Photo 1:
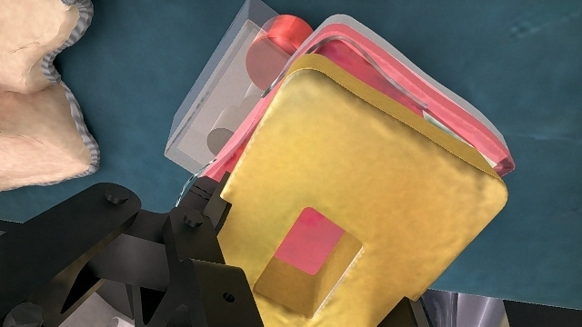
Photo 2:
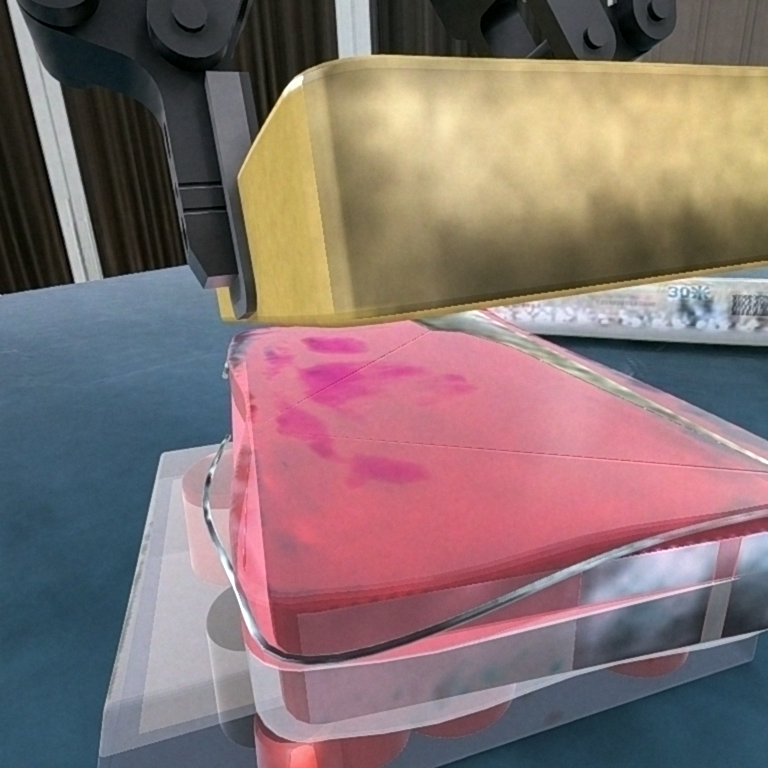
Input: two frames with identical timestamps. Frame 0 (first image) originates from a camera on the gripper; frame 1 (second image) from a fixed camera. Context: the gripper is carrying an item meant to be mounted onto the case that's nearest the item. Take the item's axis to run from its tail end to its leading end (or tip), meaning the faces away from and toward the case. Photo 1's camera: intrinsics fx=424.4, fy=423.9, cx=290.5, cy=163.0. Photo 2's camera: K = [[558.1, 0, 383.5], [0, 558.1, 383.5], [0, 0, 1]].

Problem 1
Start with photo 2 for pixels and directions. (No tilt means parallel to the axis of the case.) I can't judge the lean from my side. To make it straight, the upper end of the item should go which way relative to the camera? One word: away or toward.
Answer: toward
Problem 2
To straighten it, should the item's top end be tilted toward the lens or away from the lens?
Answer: Toward the lens, 10.6 degrees.
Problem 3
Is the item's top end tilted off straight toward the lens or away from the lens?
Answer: Away from the lens, 10.6 degrees.
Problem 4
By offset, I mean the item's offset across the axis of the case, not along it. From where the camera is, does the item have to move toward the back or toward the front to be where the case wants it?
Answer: front
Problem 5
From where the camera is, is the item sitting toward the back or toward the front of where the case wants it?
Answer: back
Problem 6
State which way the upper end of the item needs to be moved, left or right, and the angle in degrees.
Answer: Right, 5.4 degrees
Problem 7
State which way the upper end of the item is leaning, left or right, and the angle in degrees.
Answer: Left, 5.4 degrees
